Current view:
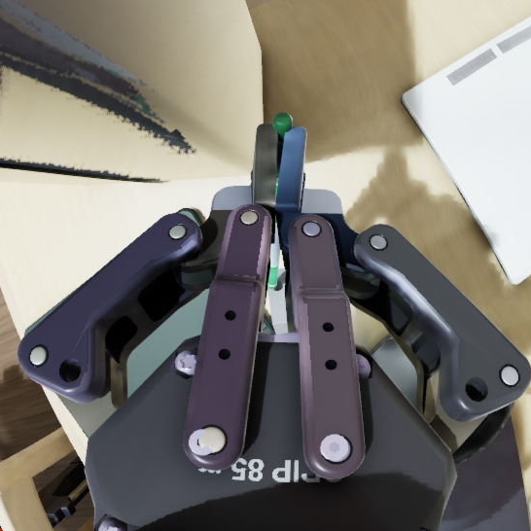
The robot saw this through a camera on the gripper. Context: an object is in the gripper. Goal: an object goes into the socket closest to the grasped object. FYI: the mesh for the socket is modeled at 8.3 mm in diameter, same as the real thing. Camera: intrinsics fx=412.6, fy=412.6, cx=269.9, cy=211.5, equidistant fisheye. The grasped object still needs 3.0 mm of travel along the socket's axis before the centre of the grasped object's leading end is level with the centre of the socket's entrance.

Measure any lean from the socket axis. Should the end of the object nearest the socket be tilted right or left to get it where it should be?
right
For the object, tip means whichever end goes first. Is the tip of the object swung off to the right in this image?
No.
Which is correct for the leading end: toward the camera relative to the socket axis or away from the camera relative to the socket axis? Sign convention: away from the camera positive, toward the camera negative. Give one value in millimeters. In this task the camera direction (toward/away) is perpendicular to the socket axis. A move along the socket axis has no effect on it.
-3.0
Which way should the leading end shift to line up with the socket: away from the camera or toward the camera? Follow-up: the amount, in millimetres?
Away, 3.0 mm
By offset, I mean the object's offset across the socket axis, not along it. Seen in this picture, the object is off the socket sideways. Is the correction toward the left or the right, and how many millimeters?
Toward the right, 5.0 mm
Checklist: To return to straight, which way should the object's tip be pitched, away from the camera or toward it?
The tip should be pitched 7° toward the camera.
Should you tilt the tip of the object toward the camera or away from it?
toward
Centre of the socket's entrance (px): [277, 285]
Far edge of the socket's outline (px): [276, 280]
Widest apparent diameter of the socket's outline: 11 px
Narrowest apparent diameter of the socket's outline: 10 px
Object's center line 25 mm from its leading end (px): [272, 278]
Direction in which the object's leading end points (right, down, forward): [-0.02, 0.47, 0.88]
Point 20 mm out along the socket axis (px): [274, 274]
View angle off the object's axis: 17°
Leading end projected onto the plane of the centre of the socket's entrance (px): [271, 291]
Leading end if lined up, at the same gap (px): [277, 284]
